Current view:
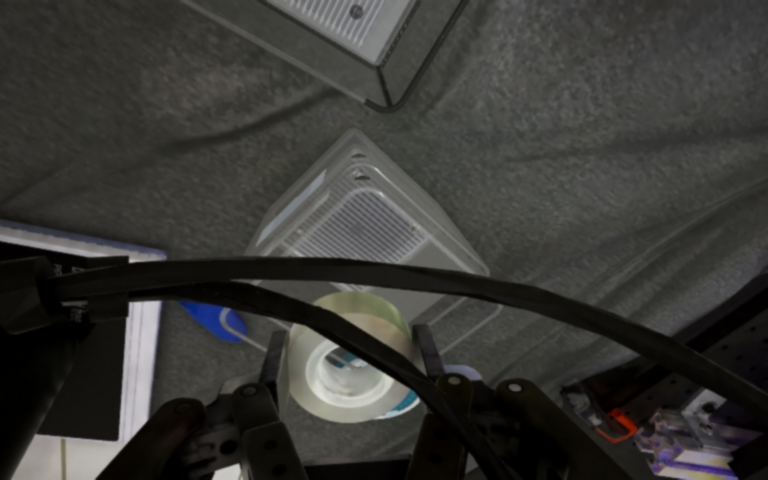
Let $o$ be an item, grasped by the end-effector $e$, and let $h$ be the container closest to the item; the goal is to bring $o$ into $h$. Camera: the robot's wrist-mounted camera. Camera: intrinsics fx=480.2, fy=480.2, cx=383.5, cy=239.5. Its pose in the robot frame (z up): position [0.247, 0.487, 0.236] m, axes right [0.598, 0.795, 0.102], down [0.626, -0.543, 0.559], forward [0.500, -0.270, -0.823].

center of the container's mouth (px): (365, 313)
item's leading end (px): (350, 345)
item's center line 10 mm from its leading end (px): (351, 358)
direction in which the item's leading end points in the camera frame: [-0.09, -0.38, 0.92]
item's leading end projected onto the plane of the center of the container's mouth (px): (348, 316)
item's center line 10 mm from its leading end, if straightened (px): (351, 362)
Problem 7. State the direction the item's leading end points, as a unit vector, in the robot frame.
[0.17, -0.11, -0.98]
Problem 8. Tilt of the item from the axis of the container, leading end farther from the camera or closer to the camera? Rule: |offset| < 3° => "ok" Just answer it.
farther
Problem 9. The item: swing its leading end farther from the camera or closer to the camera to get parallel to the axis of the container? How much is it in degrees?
12° closer
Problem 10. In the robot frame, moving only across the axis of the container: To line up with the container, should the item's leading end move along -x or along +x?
+x
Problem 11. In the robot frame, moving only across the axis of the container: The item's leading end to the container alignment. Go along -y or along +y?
+y
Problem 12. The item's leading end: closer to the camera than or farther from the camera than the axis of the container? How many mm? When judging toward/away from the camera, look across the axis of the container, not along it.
0.4 mm farther
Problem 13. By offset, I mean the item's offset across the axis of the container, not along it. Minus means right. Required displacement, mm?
-7.9 mm
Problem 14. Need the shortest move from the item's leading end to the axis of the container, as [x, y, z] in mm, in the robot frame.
[4.3, 6.7, 0.0]
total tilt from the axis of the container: 12°
